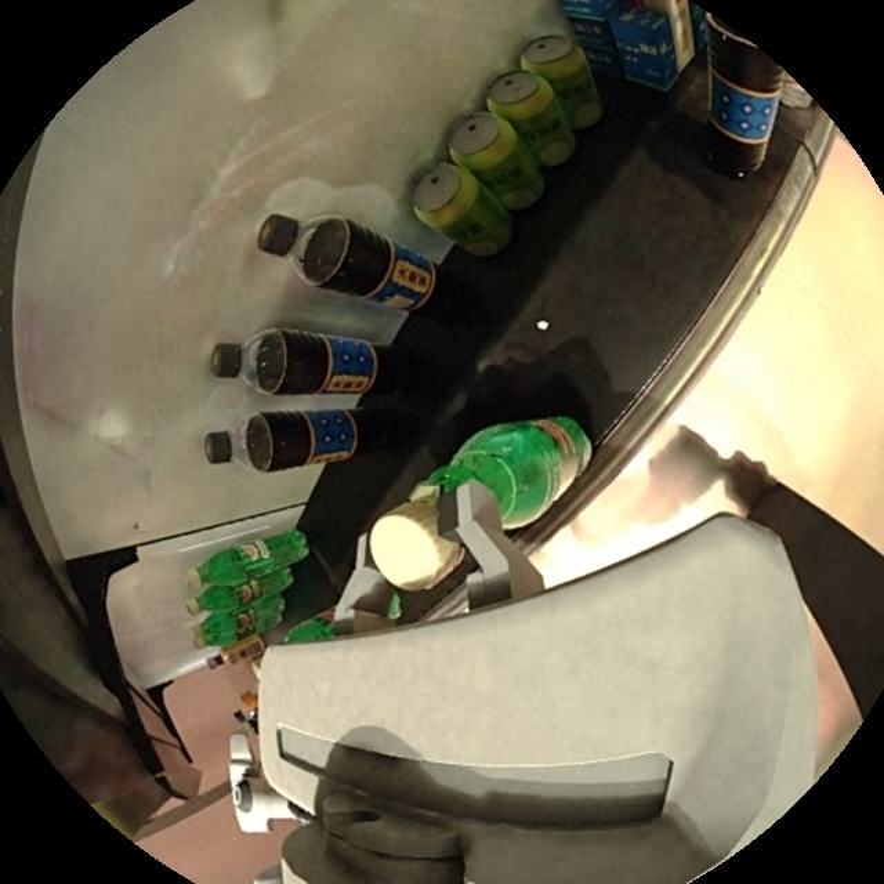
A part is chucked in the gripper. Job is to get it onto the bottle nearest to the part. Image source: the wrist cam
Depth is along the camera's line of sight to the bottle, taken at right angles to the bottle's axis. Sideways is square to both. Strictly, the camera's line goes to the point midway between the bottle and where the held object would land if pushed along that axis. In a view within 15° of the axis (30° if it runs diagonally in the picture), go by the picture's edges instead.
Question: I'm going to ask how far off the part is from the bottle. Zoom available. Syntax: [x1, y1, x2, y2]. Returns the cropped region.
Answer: [380, 440, 530, 590]
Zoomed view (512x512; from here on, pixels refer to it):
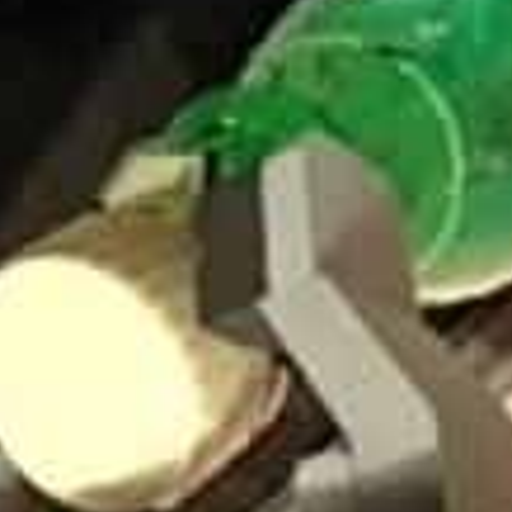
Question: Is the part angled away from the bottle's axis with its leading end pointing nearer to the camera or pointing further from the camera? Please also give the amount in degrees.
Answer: 2° further
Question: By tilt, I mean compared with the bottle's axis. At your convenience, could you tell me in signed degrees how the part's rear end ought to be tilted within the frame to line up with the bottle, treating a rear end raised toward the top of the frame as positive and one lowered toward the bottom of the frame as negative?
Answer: +3°
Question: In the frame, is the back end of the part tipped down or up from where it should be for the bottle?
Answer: down
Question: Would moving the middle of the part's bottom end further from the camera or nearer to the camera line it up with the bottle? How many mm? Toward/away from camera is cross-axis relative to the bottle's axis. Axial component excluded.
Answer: 0.3 mm further
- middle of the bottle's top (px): (178, 243)
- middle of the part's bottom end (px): (169, 327)
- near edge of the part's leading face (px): (271, 278)
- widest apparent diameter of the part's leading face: 269 px
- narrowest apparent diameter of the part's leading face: 208 px
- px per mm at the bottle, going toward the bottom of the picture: 8.4
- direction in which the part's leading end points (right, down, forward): [0.50, -0.13, 0.86]
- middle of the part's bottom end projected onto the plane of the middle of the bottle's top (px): (211, 304)
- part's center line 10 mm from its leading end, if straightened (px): (116, 357)
